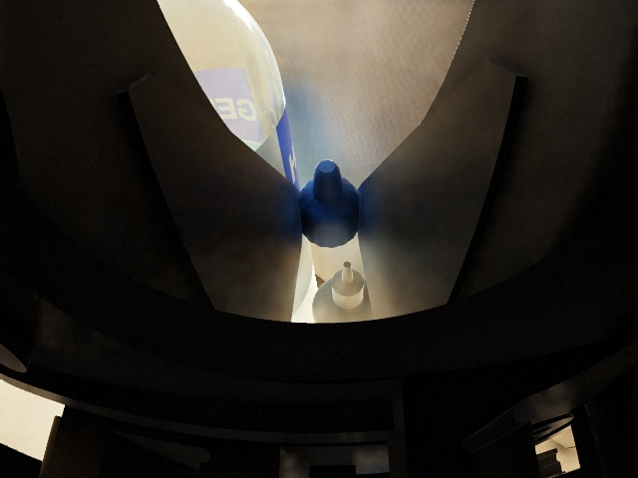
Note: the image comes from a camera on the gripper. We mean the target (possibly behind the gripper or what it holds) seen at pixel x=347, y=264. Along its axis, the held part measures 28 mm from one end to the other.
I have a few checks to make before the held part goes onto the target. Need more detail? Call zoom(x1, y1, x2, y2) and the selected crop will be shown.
zoom(250, 130, 410, 290)
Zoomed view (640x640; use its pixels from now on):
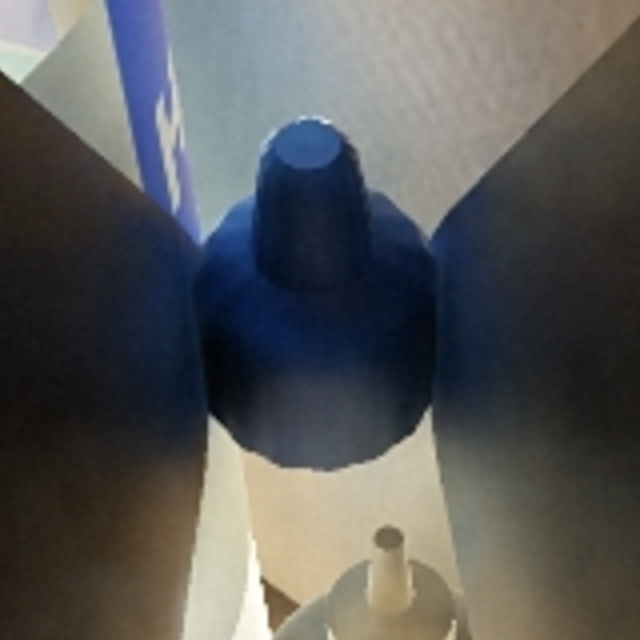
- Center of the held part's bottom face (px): (319,365)
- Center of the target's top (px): (388,538)
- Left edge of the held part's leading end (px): (199,370)
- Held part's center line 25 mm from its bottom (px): (309,172)
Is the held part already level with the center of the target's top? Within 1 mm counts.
No
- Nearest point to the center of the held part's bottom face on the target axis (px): (383,359)
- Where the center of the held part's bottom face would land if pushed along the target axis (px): (335,542)
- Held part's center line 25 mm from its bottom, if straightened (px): (298,129)
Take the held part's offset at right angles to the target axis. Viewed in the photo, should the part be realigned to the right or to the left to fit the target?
Right
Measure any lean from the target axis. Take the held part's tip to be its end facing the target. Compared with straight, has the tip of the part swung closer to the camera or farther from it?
farther
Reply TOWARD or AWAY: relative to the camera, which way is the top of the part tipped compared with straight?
TOWARD
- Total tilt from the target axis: 10°
